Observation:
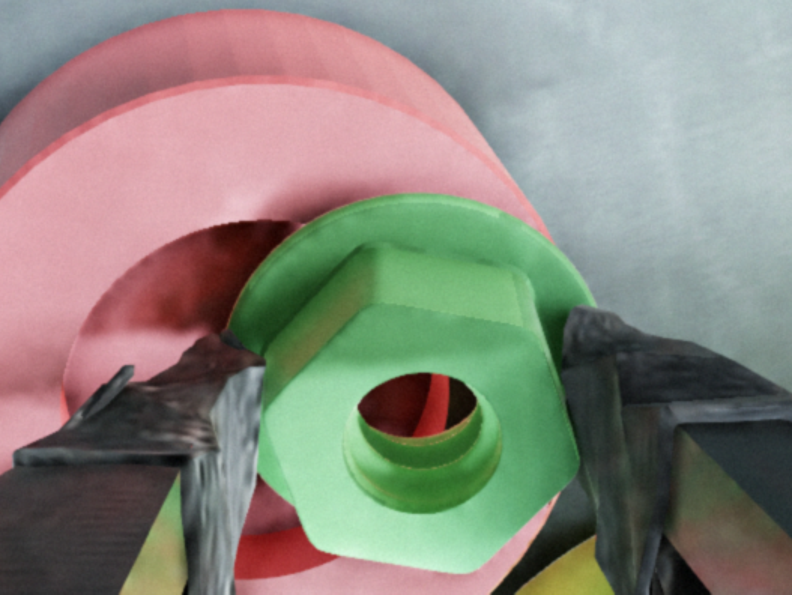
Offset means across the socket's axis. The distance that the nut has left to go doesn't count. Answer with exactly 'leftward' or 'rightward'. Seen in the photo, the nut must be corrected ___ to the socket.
leftward
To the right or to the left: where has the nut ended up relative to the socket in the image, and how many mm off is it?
To the right, 14.5 mm
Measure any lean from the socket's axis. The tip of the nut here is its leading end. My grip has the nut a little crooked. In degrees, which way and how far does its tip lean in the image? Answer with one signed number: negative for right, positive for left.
-7°
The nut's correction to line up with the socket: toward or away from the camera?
Away
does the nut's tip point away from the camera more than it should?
no
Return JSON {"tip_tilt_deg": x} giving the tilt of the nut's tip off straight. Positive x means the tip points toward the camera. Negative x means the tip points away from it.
{"tip_tilt_deg": 2}
